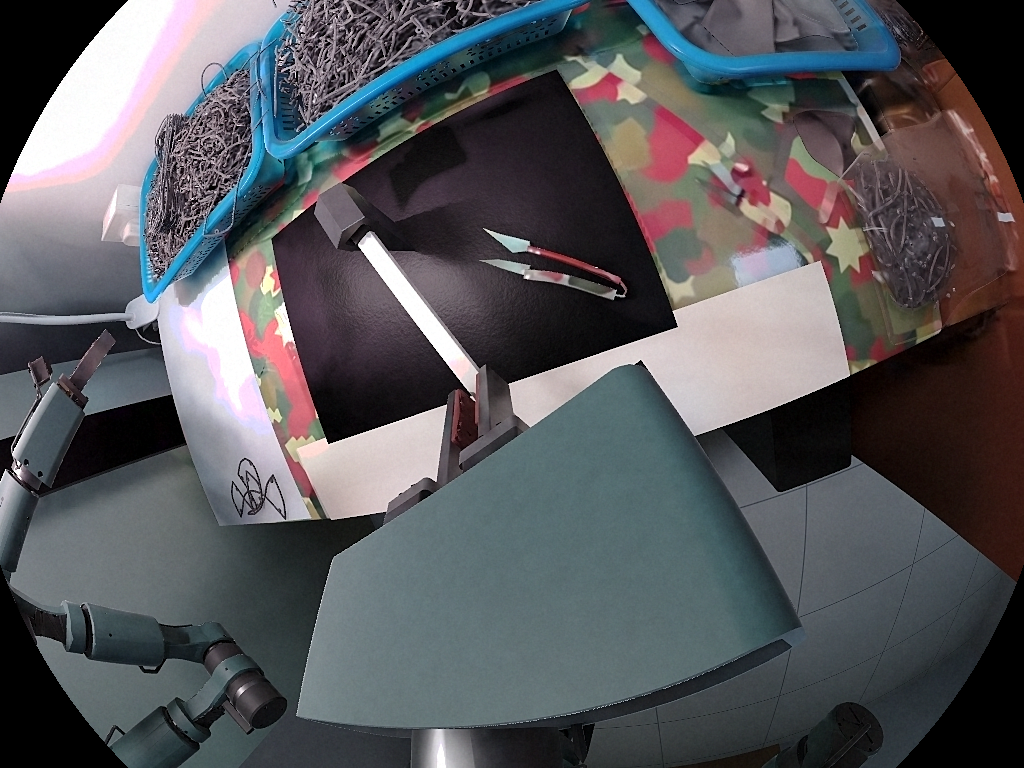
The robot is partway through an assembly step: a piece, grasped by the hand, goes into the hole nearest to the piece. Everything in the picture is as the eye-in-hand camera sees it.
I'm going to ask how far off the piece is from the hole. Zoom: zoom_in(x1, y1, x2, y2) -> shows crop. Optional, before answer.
zoom_in(300, 190, 410, 300)
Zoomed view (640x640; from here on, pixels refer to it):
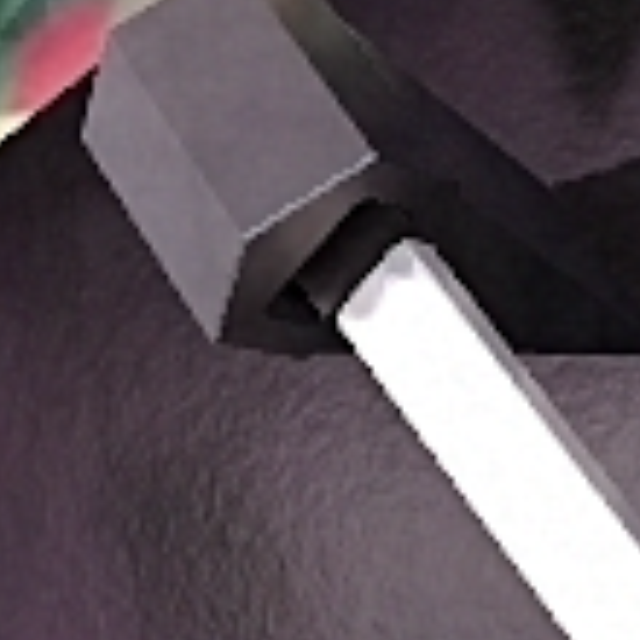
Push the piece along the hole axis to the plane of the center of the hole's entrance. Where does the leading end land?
[364, 256]
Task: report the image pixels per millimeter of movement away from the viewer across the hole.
5.2
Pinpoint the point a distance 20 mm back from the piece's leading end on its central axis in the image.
[483, 417]
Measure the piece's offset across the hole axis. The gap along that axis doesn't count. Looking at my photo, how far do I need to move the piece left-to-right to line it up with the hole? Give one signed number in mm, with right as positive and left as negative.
-2.6 mm
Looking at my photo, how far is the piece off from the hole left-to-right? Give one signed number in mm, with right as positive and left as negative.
+2.6 mm
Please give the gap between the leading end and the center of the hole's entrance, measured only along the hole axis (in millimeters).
3.2
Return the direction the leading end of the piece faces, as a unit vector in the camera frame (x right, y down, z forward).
[-0.62, -0.79, -0.04]
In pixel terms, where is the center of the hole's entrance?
[338, 263]
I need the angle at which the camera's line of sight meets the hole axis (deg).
57
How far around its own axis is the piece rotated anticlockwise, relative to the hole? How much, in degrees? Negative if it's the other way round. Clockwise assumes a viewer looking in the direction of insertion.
3
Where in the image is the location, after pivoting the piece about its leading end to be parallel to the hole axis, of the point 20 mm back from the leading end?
[477, 416]
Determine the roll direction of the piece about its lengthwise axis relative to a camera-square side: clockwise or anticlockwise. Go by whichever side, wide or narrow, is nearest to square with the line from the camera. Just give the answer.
Anticlockwise
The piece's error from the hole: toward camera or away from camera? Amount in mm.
Away from camera, 1.9 mm.
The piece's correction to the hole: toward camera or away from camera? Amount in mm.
Toward camera, 1.9 mm.
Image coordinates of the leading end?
[379, 277]
